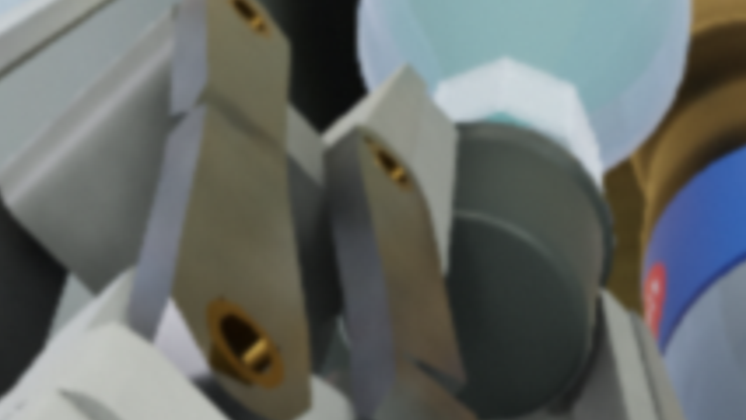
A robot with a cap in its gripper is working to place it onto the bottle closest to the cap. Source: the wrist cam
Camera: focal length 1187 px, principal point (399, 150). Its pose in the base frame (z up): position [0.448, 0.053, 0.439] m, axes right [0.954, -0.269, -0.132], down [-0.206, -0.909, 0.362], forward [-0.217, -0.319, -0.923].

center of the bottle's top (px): (500, 199)
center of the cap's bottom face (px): (488, 235)
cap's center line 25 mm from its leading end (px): (460, 321)
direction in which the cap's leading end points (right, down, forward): [0.22, -0.40, 0.89]
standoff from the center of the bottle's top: 3.0 mm
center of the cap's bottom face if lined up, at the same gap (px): (498, 207)
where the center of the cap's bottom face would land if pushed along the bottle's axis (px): (490, 227)
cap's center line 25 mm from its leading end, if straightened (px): (477, 316)
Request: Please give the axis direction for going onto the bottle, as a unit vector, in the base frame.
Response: [0.00, 0.00, -1.00]
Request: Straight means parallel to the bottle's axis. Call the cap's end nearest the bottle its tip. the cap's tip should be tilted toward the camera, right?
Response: no
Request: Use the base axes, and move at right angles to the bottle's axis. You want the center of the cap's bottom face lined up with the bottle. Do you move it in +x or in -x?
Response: +x
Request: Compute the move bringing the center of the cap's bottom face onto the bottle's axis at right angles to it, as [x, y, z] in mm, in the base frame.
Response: [2.6, 4.3, 0.0]
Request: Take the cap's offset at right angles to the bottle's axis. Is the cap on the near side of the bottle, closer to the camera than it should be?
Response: No
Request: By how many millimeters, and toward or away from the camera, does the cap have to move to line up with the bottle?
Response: 4.9 mm toward the camera.
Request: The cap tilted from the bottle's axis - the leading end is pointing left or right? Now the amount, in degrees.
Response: right, 5°
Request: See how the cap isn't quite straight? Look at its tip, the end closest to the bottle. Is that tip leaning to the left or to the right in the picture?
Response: Right
